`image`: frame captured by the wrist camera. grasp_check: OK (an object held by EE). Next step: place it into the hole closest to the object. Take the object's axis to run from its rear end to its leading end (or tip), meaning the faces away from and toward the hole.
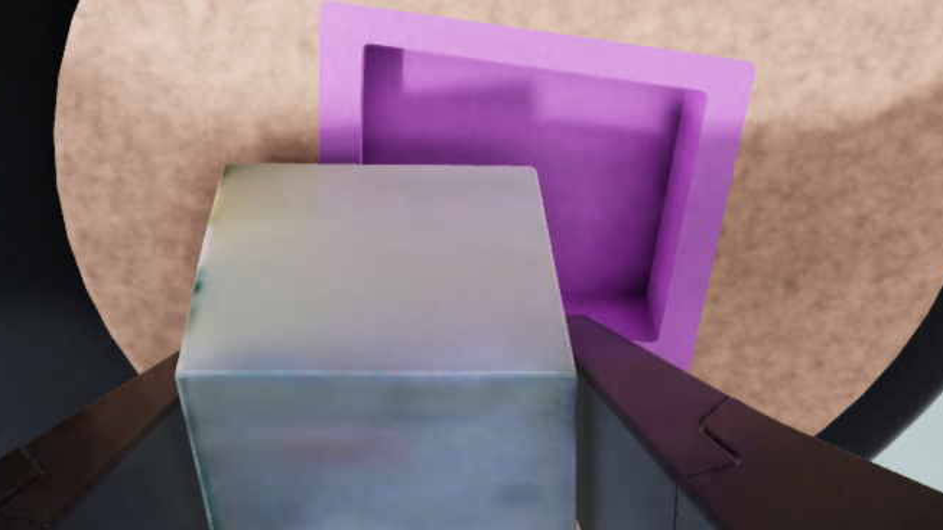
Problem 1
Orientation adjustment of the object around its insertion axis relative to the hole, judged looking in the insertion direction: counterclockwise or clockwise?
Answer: clockwise
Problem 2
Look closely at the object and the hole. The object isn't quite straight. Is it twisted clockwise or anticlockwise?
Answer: anticlockwise
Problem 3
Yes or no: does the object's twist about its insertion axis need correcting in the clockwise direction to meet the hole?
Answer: Yes
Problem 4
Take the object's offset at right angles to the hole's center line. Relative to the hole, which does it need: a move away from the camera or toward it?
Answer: toward
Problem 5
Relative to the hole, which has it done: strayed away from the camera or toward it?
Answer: away
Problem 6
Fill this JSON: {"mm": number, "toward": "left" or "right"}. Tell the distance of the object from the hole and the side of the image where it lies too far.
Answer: {"mm": 16.9, "toward": "left"}
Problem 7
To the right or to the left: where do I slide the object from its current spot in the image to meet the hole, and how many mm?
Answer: To the right, 16.9 mm
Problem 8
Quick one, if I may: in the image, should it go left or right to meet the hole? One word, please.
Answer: right
